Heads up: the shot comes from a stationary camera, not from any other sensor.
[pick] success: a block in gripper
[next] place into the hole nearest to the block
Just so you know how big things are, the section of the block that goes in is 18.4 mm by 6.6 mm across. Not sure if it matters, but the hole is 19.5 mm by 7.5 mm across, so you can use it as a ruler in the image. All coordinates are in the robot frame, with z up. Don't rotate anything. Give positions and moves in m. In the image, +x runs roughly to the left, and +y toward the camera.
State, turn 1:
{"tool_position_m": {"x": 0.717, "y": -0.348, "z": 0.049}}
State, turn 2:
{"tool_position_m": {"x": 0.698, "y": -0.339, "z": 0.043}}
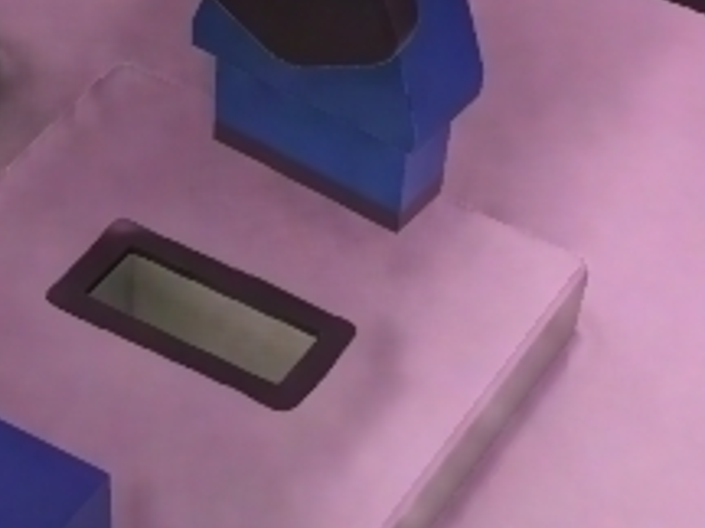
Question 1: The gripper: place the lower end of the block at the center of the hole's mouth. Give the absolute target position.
{"x": 0.708, "y": -0.334, "z": 0.032}
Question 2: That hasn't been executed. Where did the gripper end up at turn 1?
{"x": 0.717, "y": -0.348, "z": 0.049}
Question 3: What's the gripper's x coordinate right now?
0.698
